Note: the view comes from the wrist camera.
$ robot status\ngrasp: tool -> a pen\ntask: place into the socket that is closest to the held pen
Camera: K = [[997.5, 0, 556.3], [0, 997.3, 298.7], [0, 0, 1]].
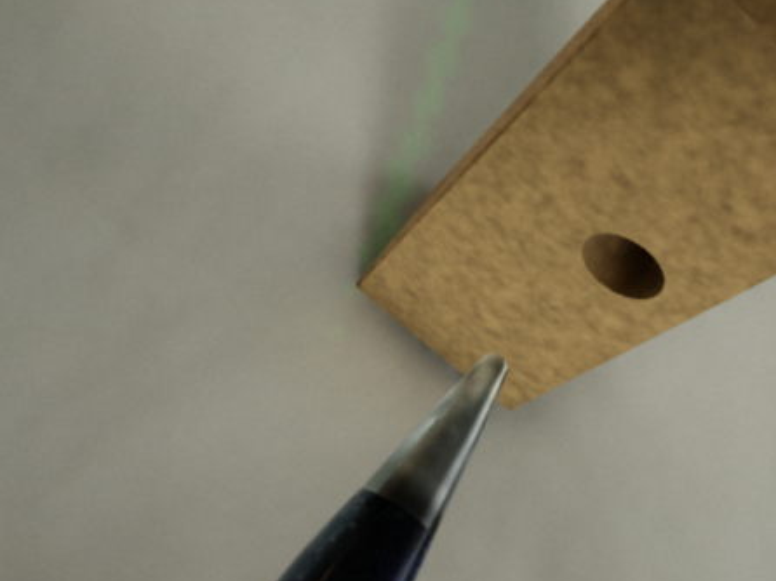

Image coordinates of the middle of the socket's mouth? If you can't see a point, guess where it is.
(622, 267)
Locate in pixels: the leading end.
(498, 359)
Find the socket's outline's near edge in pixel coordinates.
(638, 244)
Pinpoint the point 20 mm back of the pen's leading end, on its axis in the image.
(388, 524)
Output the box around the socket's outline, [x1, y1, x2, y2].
[582, 233, 664, 299]
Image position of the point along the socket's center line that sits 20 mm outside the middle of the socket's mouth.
(550, 383)
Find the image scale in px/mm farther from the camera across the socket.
4.5
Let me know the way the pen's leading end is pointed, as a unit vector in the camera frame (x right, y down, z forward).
[0.49, -0.75, 0.44]
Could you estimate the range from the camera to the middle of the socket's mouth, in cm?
13.0 cm
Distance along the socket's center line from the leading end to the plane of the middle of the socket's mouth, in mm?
28.2 mm
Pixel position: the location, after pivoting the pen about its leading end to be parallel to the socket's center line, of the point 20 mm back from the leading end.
(391, 519)
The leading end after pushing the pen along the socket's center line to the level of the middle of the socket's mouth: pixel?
(616, 182)
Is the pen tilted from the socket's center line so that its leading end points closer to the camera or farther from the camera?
Closer
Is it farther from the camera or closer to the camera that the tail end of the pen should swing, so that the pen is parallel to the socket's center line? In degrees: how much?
Closer, 6 degrees
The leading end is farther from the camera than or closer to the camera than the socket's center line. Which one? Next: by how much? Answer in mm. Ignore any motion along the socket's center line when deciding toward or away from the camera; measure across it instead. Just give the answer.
Closer, 13.7 mm
